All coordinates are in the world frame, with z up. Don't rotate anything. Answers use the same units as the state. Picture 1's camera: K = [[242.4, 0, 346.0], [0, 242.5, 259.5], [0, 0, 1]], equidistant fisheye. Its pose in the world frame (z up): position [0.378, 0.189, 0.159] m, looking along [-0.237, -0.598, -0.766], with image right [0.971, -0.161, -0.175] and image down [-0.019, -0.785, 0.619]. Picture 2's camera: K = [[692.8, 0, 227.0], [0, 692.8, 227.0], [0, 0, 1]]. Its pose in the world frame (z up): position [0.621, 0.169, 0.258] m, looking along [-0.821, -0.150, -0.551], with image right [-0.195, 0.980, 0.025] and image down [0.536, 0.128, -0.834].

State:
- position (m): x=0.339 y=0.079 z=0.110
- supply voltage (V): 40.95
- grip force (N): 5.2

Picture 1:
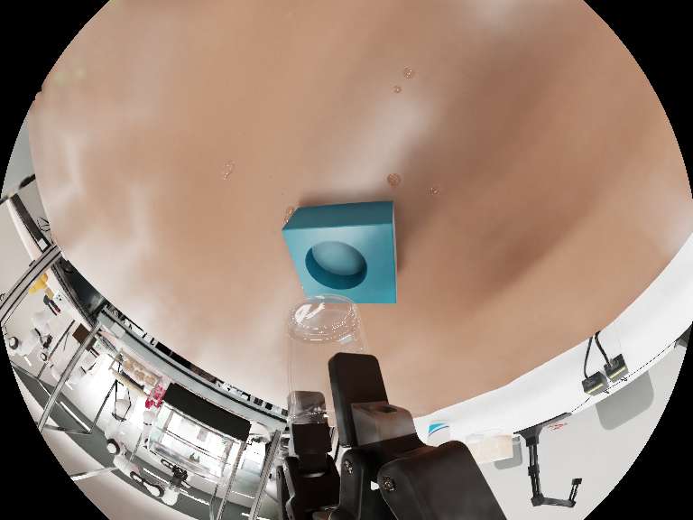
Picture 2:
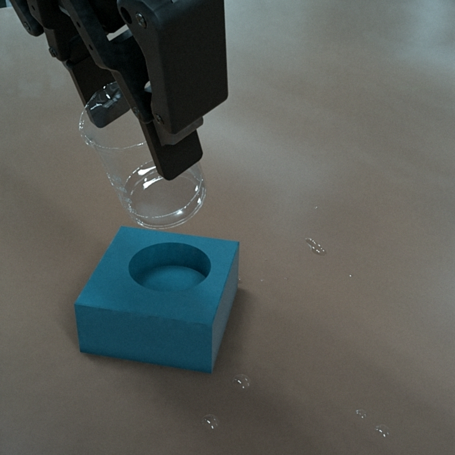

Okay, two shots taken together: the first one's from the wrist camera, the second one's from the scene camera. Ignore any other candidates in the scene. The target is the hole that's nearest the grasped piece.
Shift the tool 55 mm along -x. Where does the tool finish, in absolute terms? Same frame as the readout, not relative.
x=0.284 y=0.079 z=0.110
